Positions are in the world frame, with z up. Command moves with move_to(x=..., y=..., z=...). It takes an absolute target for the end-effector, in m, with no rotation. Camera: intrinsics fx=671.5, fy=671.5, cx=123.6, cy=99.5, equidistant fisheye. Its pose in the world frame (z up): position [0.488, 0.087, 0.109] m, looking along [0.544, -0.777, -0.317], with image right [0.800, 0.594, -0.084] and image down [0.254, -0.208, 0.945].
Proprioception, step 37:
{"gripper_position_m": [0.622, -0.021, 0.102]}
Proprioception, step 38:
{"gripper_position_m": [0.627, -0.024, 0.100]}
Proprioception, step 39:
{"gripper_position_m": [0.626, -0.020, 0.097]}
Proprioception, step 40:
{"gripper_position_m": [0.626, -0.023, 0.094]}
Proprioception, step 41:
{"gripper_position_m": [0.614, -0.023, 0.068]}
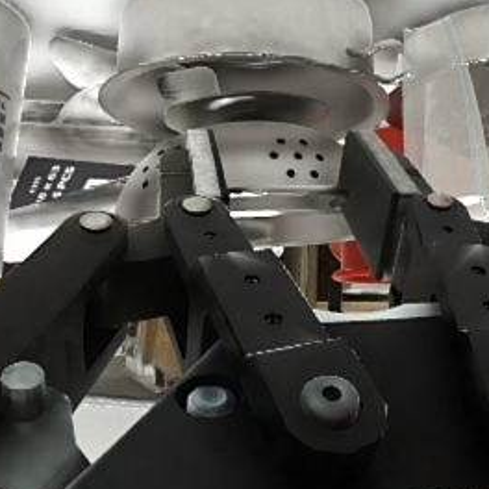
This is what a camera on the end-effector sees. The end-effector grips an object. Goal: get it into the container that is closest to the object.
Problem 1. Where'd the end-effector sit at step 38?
[0.627, -0.024, 0.100]

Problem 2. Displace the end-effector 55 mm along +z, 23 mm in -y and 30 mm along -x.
move_to(x=0.584, y=-0.046, z=0.123)
